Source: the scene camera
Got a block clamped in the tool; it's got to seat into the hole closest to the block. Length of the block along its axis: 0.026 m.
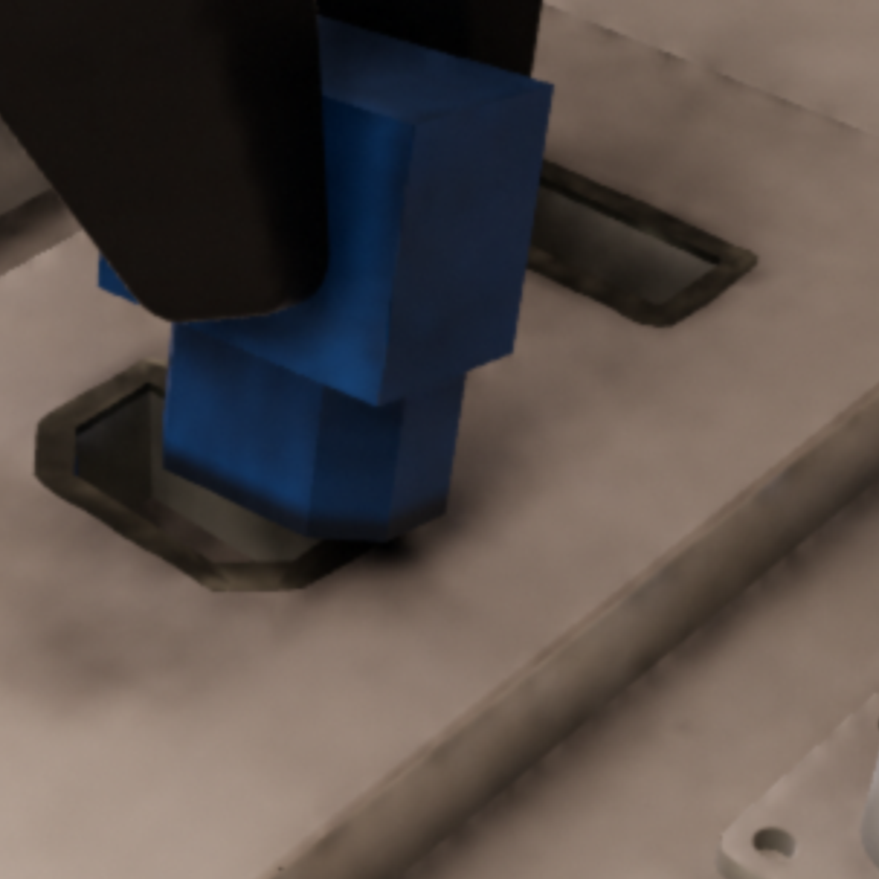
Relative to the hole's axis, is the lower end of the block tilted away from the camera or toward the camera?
Toward

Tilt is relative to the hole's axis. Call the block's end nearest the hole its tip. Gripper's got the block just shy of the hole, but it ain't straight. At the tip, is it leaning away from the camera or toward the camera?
Toward

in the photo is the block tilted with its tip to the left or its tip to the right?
left

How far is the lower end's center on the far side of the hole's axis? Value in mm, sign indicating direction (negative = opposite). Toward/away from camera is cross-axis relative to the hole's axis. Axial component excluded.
-3.0

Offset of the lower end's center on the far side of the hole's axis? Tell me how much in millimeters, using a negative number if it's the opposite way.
-3.0

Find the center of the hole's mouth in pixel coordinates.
(198, 479)

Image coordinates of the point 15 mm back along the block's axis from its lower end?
(309, 240)

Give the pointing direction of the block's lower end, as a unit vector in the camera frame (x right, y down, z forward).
[-0.05, 0.87, 0.49]

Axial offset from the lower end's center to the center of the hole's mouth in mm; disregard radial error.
2.3 mm

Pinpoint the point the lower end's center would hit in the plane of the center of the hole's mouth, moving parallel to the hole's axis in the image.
(281, 511)

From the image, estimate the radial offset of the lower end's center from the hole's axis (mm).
5.8 mm
